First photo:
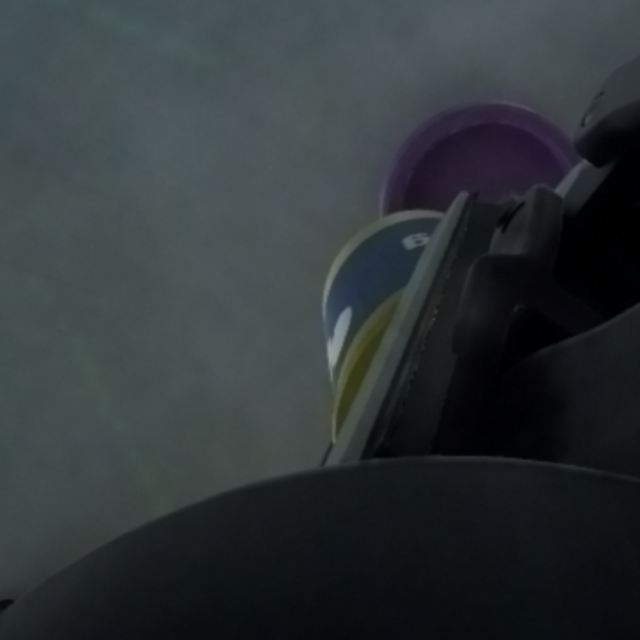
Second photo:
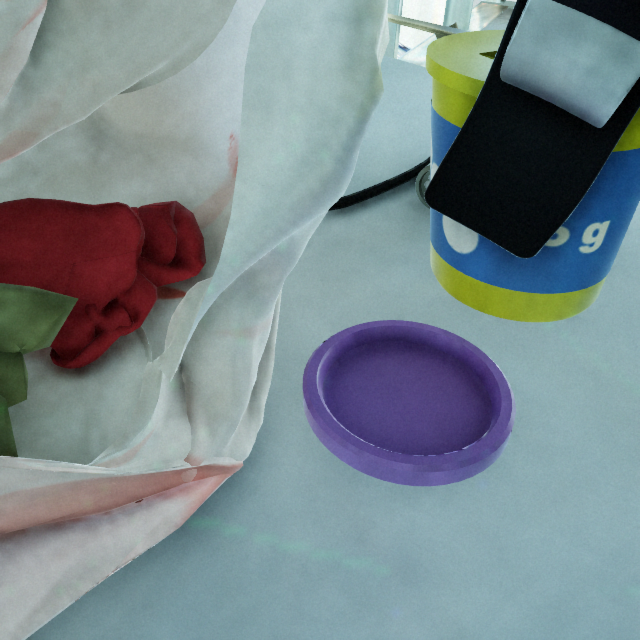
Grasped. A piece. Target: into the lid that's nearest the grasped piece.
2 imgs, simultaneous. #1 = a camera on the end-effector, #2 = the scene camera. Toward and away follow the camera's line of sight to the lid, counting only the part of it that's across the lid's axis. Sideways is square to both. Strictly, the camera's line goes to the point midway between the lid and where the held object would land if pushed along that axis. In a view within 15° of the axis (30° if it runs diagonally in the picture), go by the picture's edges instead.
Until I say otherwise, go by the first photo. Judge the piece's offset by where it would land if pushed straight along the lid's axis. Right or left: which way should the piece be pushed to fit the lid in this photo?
It should be pushed to the right.

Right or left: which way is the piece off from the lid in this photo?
It's off to the left.

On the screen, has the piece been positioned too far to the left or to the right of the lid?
It has been positioned too far to the left.
